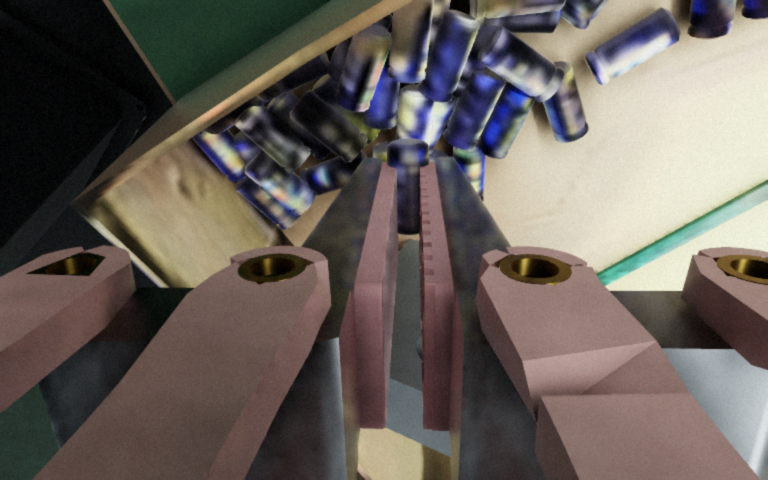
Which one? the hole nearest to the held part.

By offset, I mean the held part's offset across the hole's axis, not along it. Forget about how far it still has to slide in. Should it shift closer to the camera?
Yes
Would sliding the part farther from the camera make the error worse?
Yes
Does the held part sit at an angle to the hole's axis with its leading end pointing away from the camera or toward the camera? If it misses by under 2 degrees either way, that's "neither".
Toward
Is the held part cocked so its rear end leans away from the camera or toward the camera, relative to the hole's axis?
Away
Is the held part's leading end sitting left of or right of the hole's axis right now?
Left
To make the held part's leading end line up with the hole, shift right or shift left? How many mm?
Right, 7 mm
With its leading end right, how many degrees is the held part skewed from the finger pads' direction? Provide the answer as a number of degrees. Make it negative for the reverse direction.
1
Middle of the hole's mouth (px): (441,347)
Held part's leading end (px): (409,229)
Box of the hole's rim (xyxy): [416, 328, 466, 367]
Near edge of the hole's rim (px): (441,367)
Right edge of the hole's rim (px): (466,347)
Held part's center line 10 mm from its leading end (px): (408,183)
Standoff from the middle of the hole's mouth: 32 mm
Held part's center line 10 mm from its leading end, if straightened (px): (408,189)
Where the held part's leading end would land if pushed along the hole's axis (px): (410,332)
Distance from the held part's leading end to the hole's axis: 9 mm
